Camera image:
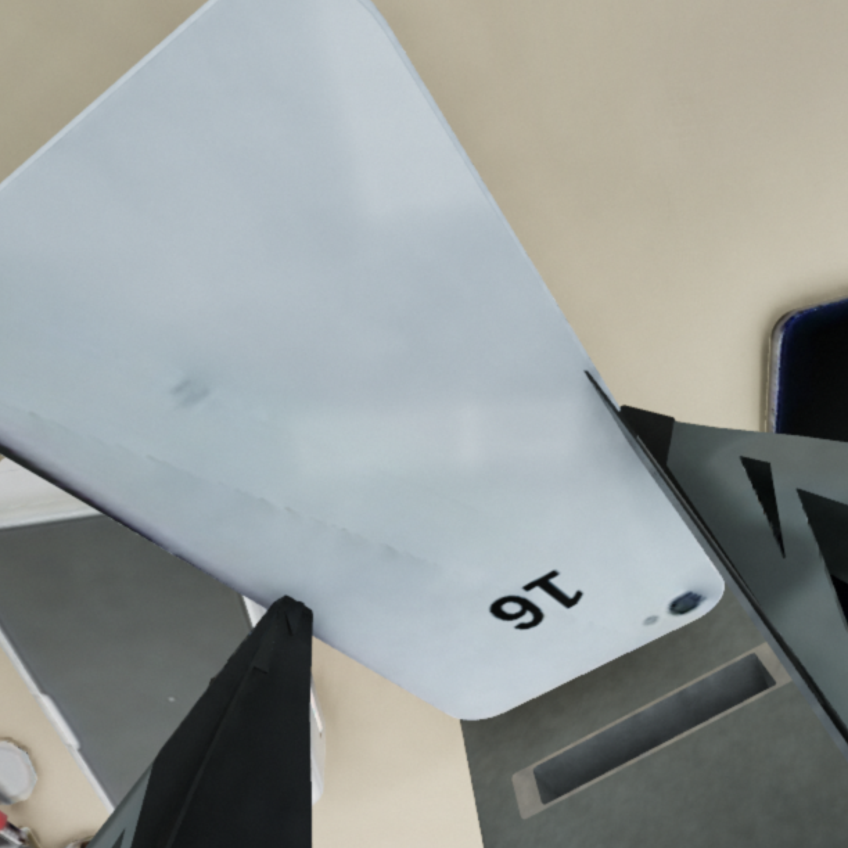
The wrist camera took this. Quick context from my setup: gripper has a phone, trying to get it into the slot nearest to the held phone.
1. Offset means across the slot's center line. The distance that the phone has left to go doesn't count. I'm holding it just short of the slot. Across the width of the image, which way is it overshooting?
To the left.
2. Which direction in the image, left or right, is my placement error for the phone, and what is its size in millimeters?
Left, 1.2 mm
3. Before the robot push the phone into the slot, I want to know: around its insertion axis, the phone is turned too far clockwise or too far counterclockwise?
Too far clockwise
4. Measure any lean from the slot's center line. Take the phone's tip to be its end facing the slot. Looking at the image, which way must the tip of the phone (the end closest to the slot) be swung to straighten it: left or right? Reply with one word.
left
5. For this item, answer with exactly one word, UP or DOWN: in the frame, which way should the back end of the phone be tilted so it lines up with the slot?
UP
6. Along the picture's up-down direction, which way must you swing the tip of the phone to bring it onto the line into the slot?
Downward
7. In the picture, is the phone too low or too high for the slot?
It's too low in the picture.
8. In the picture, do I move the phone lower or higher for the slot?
Move it higher in the picture.
